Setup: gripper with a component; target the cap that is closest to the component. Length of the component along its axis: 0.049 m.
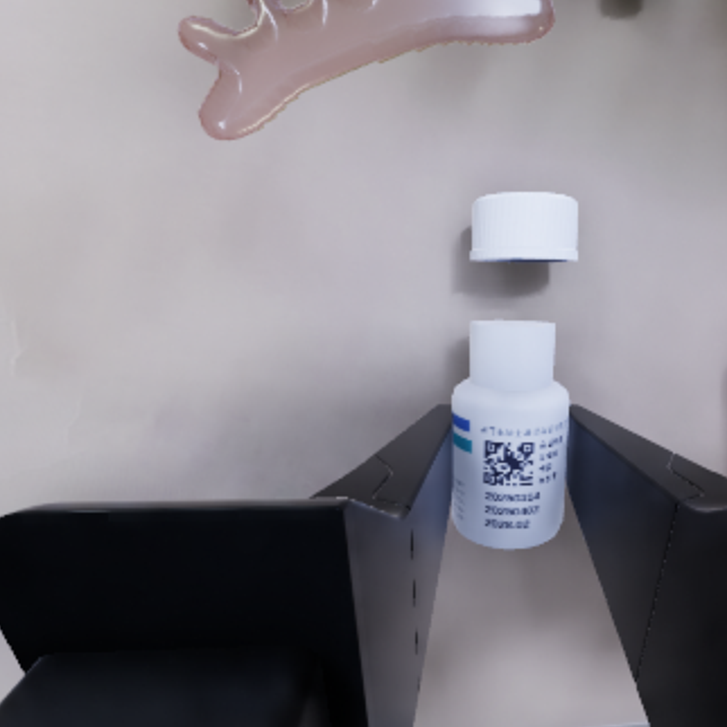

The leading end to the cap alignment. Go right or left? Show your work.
Leading end at (512, 323), cap at (523, 260)
Gap along the axis ≈ 13.9 mm
Pushed straight in, it lands at (514, 259)
Its miss has a component of 9.6 px left
Scale that way ≈ 4.44 px/mm
Offset = 9.6 / 4.44 = 2.2 mm
Answer: right
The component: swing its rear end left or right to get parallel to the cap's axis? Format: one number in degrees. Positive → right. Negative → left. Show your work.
Leading end at (512, 323)
30 mm back along its center line: (508, 450)
If it were straight, that would be at (510, 448)
The difference has a component of 1.5 px left
At about 4.2 px/mm, that's 1.5 / 4.2 = 0.4 mm
Its rear end leans asin(0.4 / 30) = 1° that way, so its leading end points right
Answer: 1
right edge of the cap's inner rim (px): (569, 260)
